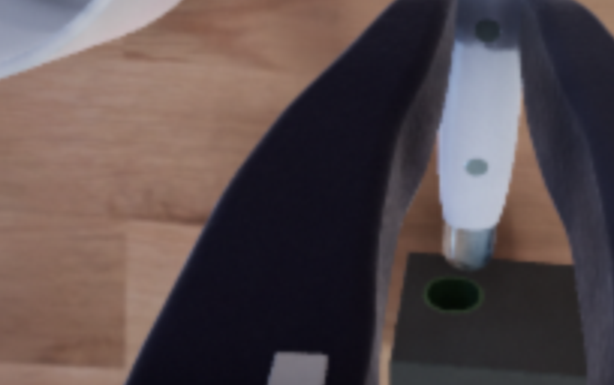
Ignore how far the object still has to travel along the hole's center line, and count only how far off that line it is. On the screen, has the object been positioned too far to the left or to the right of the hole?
It has been positioned too far to the right.
